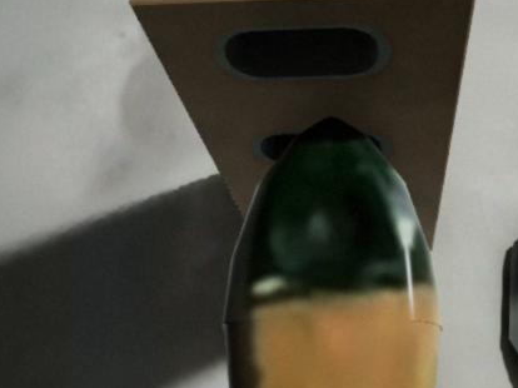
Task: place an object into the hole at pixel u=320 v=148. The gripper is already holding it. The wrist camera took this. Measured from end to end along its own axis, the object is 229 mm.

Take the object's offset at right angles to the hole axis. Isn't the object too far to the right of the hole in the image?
Yes
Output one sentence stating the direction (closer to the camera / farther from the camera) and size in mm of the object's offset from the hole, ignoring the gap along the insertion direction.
The object is 19.9 mm closer to the camera.
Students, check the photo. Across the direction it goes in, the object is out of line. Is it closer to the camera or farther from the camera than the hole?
Closer
